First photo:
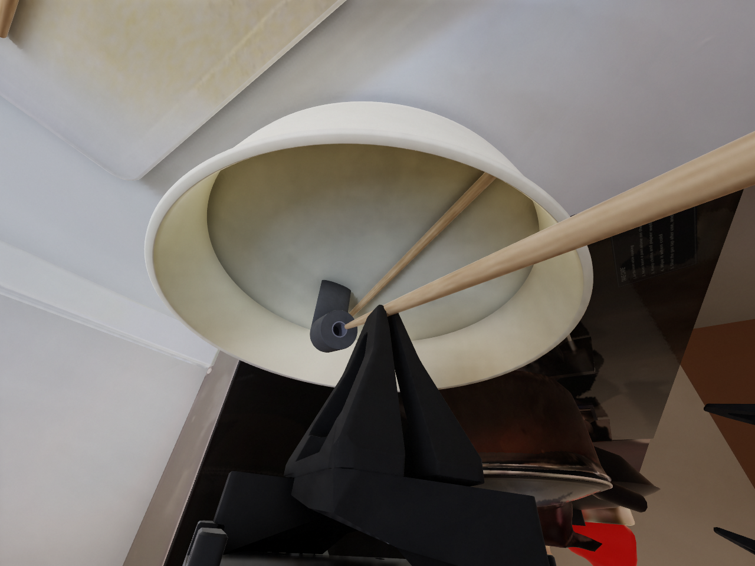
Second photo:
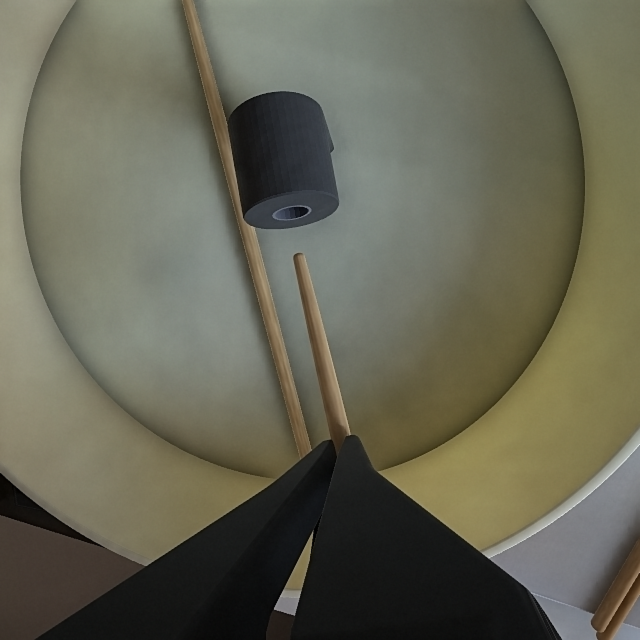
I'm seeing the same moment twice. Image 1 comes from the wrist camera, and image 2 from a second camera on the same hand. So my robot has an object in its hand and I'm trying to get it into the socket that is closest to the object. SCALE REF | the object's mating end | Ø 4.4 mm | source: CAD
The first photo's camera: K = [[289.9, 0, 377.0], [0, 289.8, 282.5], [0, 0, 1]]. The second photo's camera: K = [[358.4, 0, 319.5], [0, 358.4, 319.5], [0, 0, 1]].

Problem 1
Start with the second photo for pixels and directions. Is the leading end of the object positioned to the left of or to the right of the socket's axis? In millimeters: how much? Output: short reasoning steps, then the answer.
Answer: Leading end at [297, 253], socket at [292, 213]
Gap along the axis ≈ 12.5 mm
Pushed straight in, it lands at [290, 213]
Its miss has a component of 1.2 px to the left
Scale that way ≈ 3.26 px/mm
Offset = 1.2 / 3.26 = 0.4 mm
So: left, 0.4 mm

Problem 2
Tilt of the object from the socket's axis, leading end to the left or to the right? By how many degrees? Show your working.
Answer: Leading end at [297, 253]
50 mm back along its center line: [336, 416]
If it were straight, that would be at [326, 416]
The difference has a component of 9.0 px to the right
At about 3.38 px/mm, that's 9.0 / 3.38 = 2.7 mm
Its rear end leans asin(2.7 / 50) = 3° that way, so its leading end points to the left
So: left, 3 deg

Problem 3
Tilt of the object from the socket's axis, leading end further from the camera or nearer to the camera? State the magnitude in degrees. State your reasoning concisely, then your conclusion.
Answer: If it were straight, the object would be seen about 77° from end-on
It's seen about 74° from end-on
Its rear end leans 77 - 74 = 3° nearer to the camera, so its leading end points further from the camera
So: further, 3 deg
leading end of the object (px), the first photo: [346, 326]
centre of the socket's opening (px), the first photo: [339, 329]
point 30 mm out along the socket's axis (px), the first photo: [355, 322]
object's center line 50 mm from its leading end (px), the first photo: [373, 315]
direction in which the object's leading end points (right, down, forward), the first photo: [-0.40, 0.26, 0.88]
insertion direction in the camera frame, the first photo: [-0.46, 0.28, 0.84]
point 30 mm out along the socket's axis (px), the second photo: [309, 309]
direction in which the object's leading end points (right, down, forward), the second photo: [-0.23, -0.97, 0.09]
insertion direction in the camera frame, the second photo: [-0.18, -0.98, 0.04]
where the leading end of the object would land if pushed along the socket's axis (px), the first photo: [340, 329]
